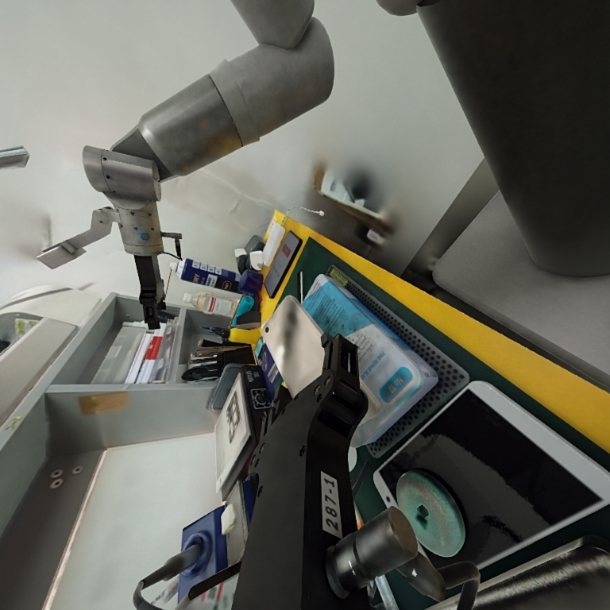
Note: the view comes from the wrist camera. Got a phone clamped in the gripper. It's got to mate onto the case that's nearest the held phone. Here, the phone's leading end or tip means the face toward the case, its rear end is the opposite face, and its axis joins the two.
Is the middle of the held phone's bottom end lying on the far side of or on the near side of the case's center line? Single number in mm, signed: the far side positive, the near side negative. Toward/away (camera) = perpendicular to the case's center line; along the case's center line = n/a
-6
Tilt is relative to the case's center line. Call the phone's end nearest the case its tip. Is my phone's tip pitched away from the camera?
Yes.
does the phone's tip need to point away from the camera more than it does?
no
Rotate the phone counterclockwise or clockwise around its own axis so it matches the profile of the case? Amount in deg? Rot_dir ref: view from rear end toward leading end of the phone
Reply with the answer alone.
0°
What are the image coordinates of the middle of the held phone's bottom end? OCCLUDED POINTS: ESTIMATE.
[307, 359]
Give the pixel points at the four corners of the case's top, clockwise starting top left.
[319, 271], [428, 379], [350, 453], [288, 325]
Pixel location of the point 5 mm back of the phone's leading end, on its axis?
[304, 359]
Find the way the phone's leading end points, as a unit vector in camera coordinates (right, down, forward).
[0.64, 0.25, 0.72]
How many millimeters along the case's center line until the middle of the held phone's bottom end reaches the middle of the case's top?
37 mm
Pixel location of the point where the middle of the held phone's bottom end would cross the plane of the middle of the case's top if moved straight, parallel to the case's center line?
[333, 360]
